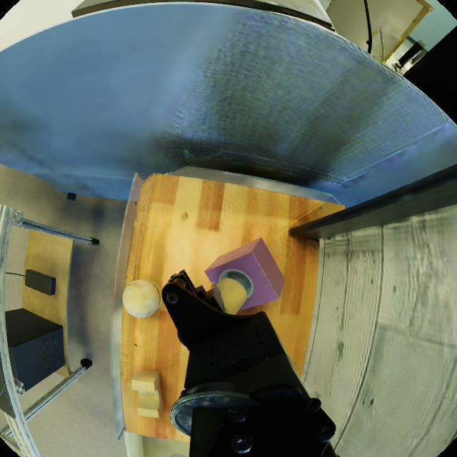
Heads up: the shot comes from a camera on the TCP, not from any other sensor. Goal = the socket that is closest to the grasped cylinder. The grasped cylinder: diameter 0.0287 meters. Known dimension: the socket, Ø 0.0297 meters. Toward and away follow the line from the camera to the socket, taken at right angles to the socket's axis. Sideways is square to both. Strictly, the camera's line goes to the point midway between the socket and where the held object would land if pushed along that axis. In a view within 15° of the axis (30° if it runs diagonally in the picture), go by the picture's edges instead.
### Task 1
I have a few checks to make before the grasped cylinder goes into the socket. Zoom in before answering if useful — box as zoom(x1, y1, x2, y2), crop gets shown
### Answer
zoom(180, 240, 280, 340)
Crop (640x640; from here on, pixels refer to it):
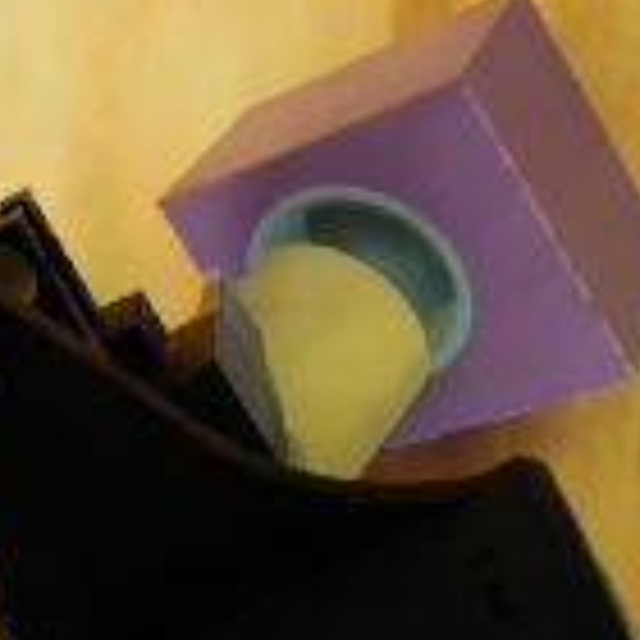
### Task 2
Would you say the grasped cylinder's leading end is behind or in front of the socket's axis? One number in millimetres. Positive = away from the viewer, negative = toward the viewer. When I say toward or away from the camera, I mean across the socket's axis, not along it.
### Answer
2
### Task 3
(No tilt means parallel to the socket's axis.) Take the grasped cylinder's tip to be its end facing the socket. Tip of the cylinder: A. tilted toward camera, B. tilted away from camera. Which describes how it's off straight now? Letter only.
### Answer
A
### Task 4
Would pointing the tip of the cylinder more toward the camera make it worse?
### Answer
Yes
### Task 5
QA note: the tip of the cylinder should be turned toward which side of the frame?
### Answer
Left
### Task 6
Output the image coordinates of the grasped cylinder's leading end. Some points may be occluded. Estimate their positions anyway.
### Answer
[335, 328]
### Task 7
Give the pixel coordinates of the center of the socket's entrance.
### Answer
[357, 289]
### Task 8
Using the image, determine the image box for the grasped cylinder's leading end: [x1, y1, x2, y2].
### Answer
[246, 244, 428, 408]
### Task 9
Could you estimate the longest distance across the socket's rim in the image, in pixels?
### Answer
208 px
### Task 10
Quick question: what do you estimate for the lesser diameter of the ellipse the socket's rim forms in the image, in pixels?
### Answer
161 px
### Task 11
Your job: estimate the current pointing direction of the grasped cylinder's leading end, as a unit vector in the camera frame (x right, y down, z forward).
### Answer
[0.49, -0.38, 0.78]
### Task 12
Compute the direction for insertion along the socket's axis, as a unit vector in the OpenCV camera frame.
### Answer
[0.37, -0.31, 0.88]
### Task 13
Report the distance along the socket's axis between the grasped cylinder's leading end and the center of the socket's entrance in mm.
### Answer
7 mm
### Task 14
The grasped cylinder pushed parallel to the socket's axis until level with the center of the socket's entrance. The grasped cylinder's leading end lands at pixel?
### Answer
[352, 301]
